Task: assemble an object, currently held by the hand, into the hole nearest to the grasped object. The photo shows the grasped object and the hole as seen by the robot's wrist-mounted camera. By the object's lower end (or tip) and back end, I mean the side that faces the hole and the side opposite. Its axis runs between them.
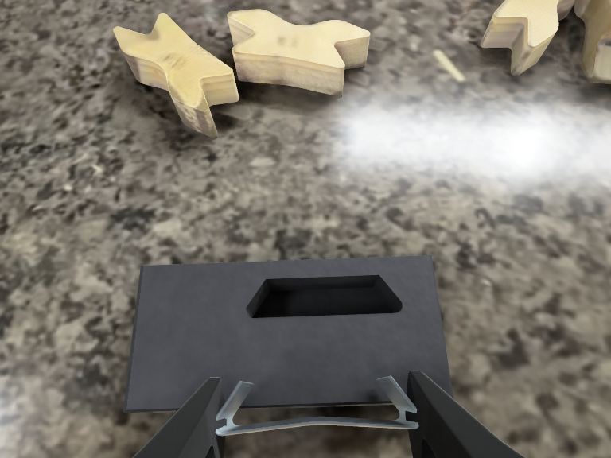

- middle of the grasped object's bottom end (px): (315, 403)
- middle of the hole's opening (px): (323, 295)
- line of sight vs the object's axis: 1.1°
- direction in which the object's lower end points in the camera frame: [0.01, 0.35, 0.94]
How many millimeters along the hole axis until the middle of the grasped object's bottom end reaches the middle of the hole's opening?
Unclear from nearly end-on: roughly 0 to 14 mm. A look from the side would help.
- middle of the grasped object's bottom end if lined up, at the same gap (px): (323, 293)
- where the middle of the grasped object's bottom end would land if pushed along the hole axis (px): (315, 403)
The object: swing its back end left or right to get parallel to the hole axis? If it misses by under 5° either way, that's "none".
none
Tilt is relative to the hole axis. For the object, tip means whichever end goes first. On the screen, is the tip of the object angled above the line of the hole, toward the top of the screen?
Yes
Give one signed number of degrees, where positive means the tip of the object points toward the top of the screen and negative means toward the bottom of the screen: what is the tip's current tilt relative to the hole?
2.8
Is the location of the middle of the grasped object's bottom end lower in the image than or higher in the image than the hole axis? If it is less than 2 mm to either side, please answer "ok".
lower
